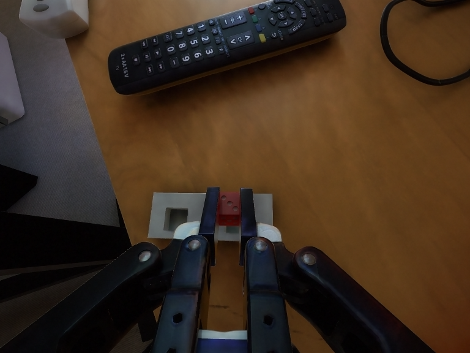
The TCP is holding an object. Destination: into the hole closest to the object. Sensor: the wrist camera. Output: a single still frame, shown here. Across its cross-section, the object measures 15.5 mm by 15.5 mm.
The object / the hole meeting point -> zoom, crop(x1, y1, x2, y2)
crop(180, 170, 280, 270)
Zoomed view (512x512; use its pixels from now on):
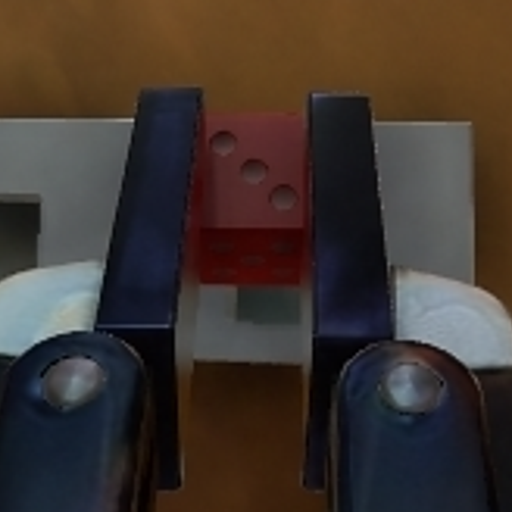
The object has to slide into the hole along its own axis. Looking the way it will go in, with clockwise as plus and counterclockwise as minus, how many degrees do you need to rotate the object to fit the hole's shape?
+3°
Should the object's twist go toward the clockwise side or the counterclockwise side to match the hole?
clockwise
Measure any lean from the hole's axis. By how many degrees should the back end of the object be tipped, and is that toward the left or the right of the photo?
7°, toward the left.
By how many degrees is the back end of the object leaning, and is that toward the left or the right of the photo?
7°, toward the right.
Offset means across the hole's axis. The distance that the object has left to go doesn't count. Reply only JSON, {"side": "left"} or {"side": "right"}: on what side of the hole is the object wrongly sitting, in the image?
{"side": "left"}
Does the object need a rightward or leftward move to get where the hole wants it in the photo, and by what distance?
Rightward, 1.9 mm
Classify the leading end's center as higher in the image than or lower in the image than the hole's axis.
higher
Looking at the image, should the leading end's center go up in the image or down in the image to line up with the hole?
down
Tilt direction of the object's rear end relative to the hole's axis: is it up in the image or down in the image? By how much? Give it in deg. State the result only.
up, 19°
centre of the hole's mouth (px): x=288, y=260
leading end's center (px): x=254, y=228
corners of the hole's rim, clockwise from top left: x=230, y=197, x=351, y=199, x=349, y=326, x=224, y=322
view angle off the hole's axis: 8°
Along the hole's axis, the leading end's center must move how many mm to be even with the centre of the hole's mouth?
Can't tell exactly from nearly end-on: roughly 16 to 34 mm. A side view would settle it.
